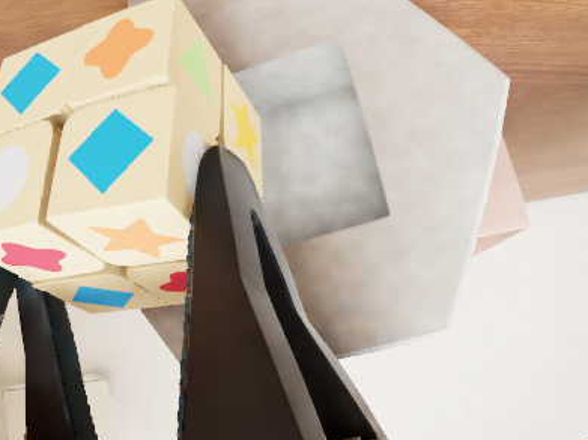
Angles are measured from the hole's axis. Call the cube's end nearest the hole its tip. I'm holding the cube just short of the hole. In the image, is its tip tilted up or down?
Down
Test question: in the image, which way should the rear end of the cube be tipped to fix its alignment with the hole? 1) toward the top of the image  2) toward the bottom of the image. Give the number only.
2
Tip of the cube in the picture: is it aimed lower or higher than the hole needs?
lower
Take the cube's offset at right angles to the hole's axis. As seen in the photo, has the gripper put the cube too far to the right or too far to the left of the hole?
It has put it too far to the left.
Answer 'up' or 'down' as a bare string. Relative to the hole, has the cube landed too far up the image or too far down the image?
down
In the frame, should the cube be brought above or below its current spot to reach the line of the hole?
Above
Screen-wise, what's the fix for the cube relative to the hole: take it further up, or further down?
Take it further up on the screen.
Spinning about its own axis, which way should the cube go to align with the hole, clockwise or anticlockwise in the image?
It should go anticlockwise.
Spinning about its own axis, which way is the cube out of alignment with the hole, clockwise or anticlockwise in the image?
It's out clockwise.
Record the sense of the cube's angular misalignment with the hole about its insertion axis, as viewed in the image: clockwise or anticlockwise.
clockwise
